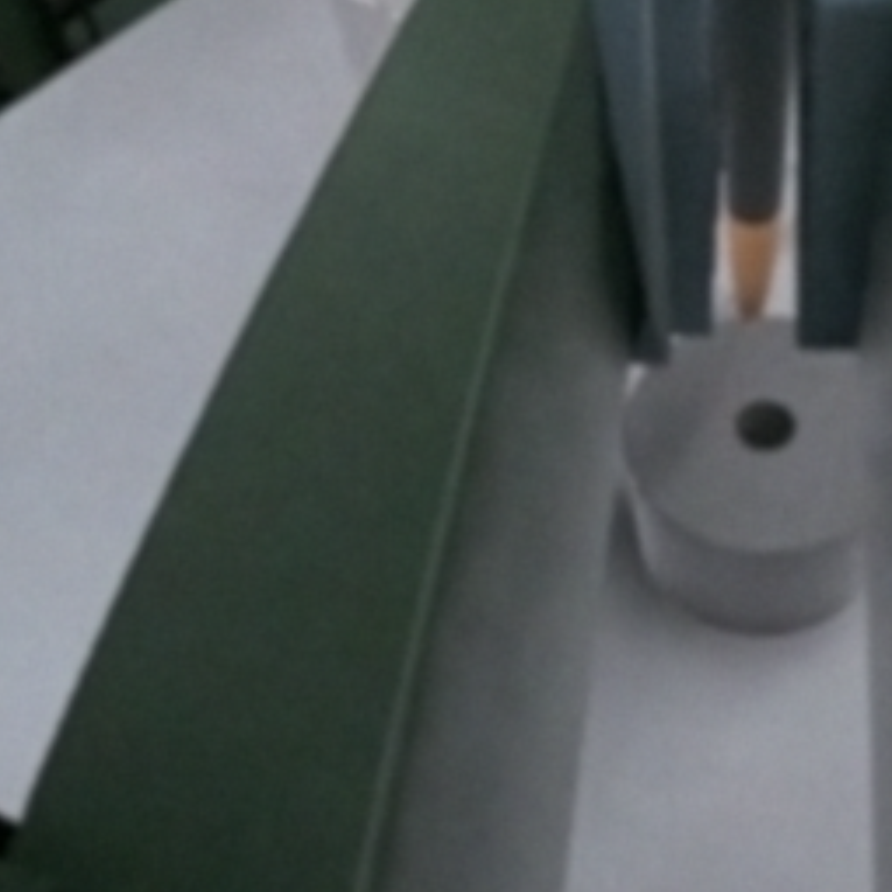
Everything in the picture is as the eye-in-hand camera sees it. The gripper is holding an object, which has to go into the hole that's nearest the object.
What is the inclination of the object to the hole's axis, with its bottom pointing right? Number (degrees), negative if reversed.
-1
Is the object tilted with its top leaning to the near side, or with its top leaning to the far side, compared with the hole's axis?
near side
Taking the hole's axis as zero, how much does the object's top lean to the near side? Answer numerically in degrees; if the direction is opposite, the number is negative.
+12
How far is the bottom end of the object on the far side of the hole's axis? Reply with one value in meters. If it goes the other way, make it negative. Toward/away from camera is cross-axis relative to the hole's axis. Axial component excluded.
+0.0078
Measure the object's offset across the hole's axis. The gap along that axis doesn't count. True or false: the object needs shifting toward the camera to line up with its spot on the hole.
True
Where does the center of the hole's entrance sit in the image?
[765, 425]
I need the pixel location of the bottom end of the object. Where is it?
[750, 324]
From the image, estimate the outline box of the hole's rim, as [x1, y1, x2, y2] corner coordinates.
[734, 400, 796, 451]
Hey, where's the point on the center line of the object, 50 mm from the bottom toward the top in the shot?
[755, 168]
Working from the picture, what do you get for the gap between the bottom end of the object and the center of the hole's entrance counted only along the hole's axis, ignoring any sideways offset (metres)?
0.0192 m
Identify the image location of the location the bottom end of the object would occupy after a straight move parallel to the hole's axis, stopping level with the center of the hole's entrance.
[750, 386]
